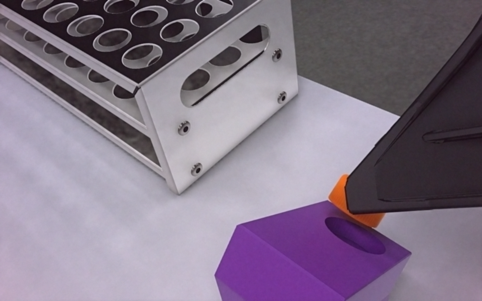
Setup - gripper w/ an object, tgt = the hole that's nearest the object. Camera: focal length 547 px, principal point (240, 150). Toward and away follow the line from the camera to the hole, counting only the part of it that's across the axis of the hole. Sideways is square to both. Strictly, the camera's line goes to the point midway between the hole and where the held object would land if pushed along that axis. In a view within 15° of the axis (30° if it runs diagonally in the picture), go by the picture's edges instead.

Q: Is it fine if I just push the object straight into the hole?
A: Not yet. Tilt the object's back end 5° left and 8° towards the camera, pivoting on its leading end. Move the object 4.7 mm right and 9.6 mm towards the camera. Then guide it straight in.
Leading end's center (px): (352, 212)
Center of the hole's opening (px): (355, 234)
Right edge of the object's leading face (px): (376, 227)
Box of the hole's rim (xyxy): [324, 216, 385, 254]
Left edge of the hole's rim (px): (325, 219)
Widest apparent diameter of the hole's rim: 68 px
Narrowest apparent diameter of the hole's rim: 22 px
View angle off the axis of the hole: 71°
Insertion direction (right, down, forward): [-0.38, 0.88, 0.28]
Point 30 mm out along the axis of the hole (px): (393, 161)
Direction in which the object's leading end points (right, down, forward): [-0.50, 0.85, 0.16]
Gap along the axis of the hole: 4.1 mm
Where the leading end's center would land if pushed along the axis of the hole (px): (347, 221)
